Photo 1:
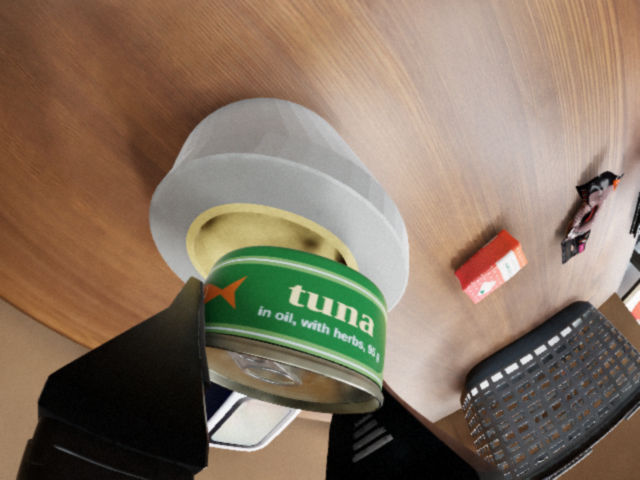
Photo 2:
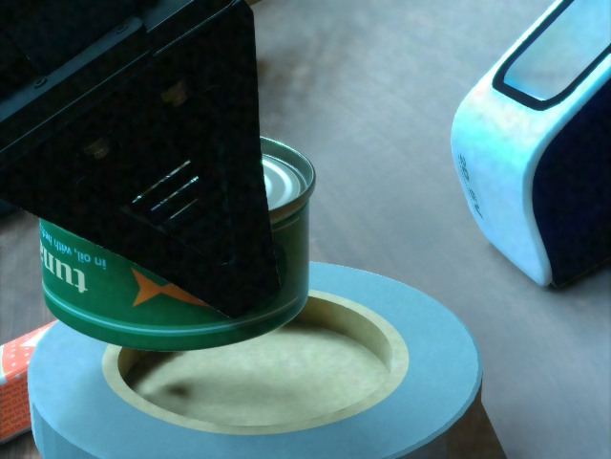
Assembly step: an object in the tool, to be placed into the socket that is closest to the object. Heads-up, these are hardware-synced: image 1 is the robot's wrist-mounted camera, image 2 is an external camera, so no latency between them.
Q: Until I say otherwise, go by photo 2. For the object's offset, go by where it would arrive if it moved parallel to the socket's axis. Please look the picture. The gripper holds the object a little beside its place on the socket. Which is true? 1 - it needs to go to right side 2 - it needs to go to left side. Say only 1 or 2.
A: 1
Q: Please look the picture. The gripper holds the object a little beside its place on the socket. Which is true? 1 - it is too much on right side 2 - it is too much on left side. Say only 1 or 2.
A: 2
